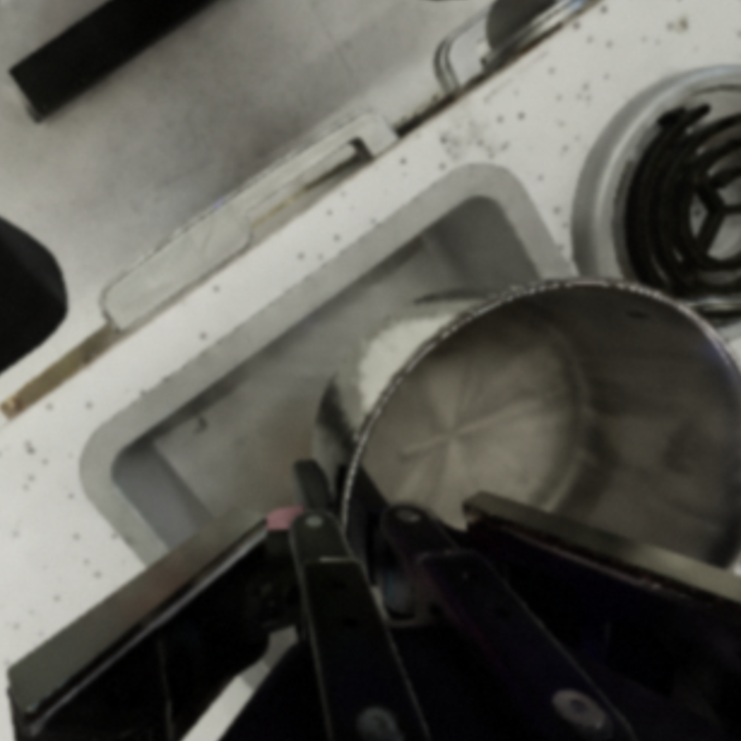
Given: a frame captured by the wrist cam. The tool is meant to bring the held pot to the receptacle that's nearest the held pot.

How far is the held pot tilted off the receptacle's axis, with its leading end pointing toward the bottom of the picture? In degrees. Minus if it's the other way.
-1
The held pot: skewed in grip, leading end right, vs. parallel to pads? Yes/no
No
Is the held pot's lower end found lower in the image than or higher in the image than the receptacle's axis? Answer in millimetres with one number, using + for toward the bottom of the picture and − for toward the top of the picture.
-25.9
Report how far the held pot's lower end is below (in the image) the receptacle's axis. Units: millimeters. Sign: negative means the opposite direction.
-25.9
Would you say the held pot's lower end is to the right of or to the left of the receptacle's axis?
Right
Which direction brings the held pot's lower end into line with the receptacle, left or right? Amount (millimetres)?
8.7 mm left
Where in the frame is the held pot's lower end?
(449, 433)
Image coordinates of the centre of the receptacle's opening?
(380, 453)
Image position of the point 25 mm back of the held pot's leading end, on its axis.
(485, 457)
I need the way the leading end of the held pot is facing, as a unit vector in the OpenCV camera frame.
[-0.11, -0.17, 0.98]
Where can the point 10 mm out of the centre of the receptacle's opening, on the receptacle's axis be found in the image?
(388, 460)
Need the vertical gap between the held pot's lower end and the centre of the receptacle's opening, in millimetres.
47.5
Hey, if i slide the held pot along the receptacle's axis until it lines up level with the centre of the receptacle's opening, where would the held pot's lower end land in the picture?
(400, 402)
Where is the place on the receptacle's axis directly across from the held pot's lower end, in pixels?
(425, 495)
